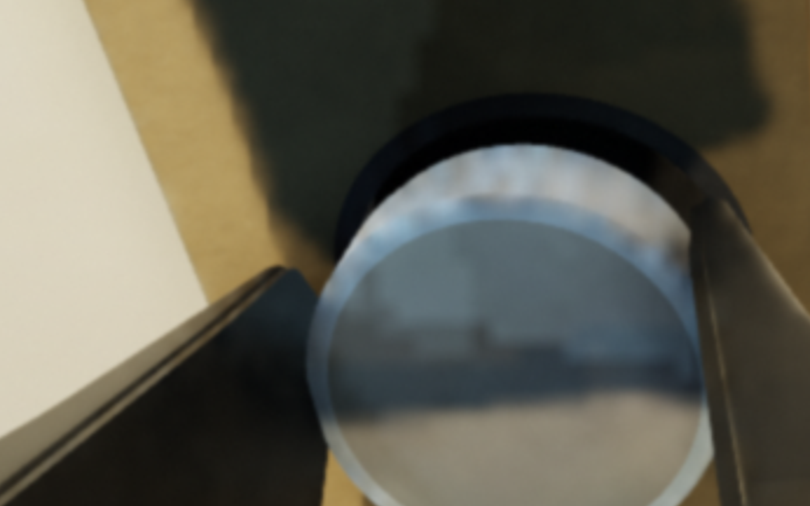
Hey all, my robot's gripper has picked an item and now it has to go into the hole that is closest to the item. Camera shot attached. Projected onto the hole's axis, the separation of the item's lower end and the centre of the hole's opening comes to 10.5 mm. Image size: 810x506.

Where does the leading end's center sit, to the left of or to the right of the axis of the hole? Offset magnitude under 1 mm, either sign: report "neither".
neither

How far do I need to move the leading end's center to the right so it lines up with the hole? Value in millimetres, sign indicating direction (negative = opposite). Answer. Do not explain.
0.7

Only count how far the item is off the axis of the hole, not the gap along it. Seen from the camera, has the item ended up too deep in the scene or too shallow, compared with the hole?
Too shallow

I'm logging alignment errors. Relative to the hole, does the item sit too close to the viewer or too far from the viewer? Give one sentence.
It sits too close to the viewer.

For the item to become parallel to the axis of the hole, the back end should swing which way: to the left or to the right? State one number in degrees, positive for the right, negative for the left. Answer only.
2.6

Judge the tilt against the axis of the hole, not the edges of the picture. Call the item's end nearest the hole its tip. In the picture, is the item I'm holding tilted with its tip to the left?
No

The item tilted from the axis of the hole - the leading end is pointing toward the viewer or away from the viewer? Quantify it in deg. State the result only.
10.7 deg away

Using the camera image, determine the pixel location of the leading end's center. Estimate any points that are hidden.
[530, 321]

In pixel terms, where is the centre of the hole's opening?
[542, 281]

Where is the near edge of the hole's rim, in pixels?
[568, 118]

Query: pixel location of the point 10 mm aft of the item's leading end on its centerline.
[517, 369]

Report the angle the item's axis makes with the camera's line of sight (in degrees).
28.3

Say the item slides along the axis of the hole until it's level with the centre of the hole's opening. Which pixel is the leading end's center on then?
[539, 261]

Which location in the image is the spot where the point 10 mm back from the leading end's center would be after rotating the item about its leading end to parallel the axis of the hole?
[520, 385]
